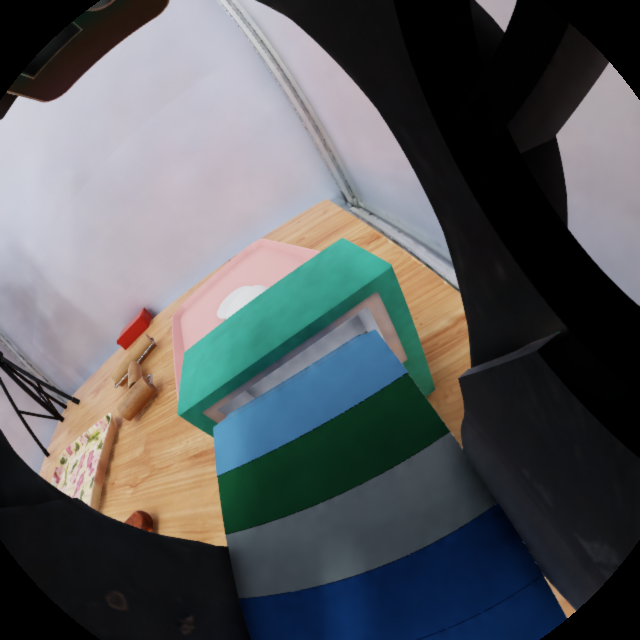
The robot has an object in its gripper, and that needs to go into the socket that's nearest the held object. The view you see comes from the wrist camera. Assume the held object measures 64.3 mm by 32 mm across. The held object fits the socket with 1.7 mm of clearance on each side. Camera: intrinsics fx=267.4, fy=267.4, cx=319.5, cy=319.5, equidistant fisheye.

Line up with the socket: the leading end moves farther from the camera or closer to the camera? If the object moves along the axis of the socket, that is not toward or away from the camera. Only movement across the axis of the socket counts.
farther
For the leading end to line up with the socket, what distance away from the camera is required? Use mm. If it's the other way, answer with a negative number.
3.5
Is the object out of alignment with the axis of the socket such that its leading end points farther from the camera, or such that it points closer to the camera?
closer
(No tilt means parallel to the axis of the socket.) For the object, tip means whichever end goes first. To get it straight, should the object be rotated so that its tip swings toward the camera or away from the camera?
Away from the camera
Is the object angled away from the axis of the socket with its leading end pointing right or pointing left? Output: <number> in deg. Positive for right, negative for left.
3
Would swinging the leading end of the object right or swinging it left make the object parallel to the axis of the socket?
left
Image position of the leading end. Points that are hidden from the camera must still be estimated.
(307, 395)
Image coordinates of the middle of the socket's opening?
(312, 387)
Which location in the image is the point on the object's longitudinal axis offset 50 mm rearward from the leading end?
(358, 527)
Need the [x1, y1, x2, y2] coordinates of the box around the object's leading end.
[220, 328, 388, 442]
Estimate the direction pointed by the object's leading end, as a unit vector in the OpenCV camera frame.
[-0.30, -0.54, 0.79]
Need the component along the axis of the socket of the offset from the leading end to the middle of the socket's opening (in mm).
6.3 mm
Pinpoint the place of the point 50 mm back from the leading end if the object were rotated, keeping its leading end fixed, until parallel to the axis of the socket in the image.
(366, 522)
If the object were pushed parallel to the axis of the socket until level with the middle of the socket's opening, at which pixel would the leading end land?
(302, 384)
